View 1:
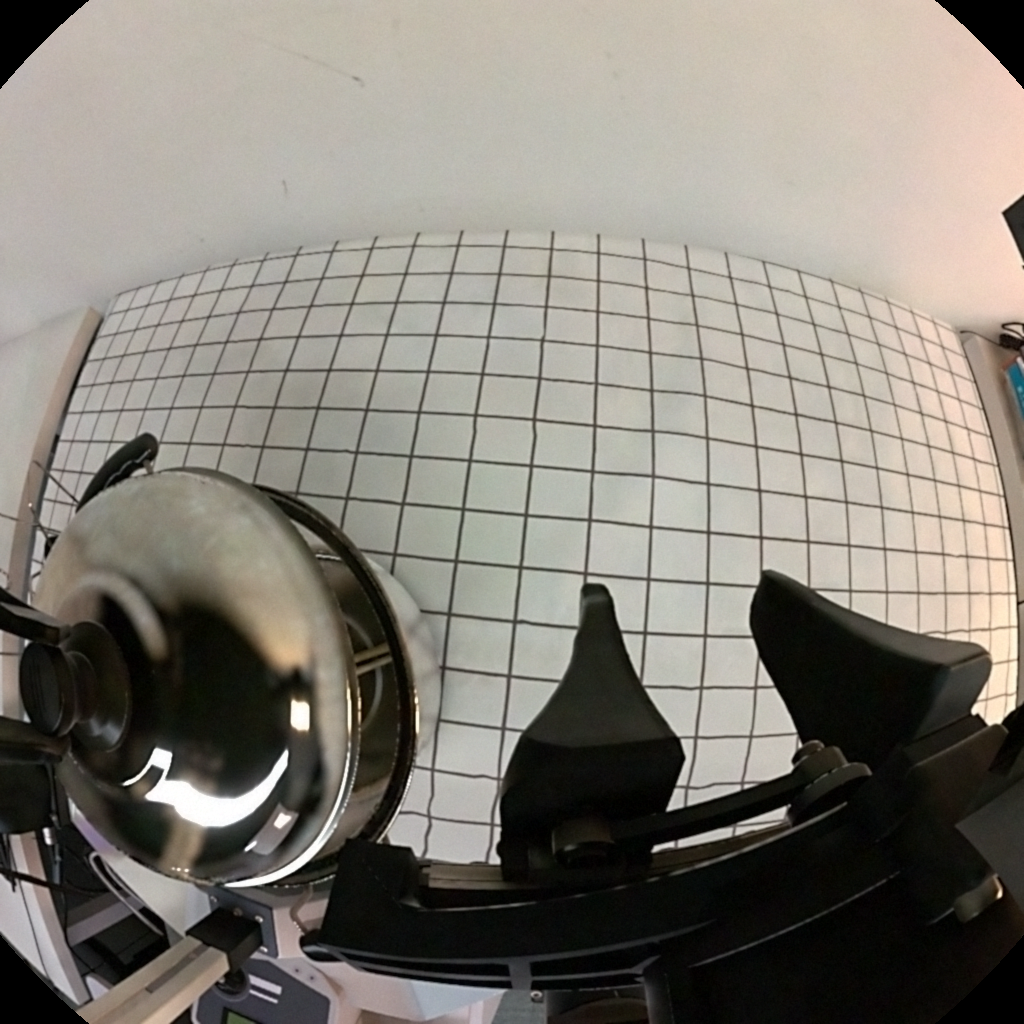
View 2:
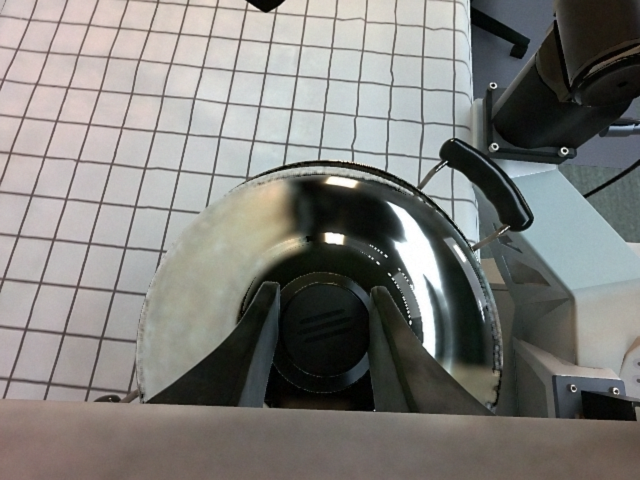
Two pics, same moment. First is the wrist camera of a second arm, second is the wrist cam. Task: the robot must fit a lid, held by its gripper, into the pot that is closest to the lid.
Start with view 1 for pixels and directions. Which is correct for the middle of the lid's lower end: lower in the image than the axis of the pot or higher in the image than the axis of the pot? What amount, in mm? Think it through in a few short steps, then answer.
Leading end at (162, 681), pot at (212, 692)
Gap along the axis ≈ 25.3 mm
Pushed straight in, it lands at (193, 679)
Its miss has a component of 14.9 px toward the top of the picture
Scale that way ≈ 1.89 px/mm
Offset = 14.9 / 1.89 = 7.9 mm
So: higher, 7.9 mm

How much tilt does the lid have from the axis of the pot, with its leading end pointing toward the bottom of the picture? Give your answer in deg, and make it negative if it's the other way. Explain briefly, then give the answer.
Leading end at (162, 681)
50 mm back along its center line: (87, 686)
If it were straight, that would be at (86, 685)
The difference has a component of 1.3 px toward the bottom of the picture
At about 2.47 px/mm, that's 1.3 / 2.47 = 0.5 mm
Its back end leans asin(0.5 / 50) = 1° that way, so its leading end points toward the top of the picture
So: -1

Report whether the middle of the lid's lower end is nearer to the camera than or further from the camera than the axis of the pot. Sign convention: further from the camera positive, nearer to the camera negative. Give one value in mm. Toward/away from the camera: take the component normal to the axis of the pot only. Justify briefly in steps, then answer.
Leading end at (162, 681), pot at (212, 692)
Gap along the axis ≈ 25.3 mm
Pushed straight in, it lands at (193, 679)
Its miss has a component of 16.3 px further from the camera
Scale that way ≈ 1.33 px/mm
Offset = 16.3 / 1.33 = 12.3 mm
So: 12.3

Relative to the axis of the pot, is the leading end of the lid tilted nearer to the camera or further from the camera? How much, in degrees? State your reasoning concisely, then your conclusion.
Leading end at (162, 681)
50 mm back along its center line: (87, 686)
If it were straight, that would be at (86, 685)
The difference has a component of 1.1 px nearer to the camera
At about 1.23 px/mm, that's 1.1 / 1.23 = 0.9 mm
Its back end leans asin(0.9 / 50) = 1° that way, so its leading end points further from the camera
So: further, 1°
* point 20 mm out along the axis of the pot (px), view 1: (188, 695)
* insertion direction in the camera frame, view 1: [0.03, 0.25, 0.97]
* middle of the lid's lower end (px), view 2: (320, 331)
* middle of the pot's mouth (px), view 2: (327, 310)
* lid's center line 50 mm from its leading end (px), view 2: (323, 328)
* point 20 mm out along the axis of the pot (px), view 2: (328, 308)
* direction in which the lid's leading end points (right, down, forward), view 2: [-0.02, 0.28, 0.96]
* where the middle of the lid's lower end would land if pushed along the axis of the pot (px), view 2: (320, 331)

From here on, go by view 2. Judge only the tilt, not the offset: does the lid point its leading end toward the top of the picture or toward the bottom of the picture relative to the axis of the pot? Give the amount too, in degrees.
down, 1°
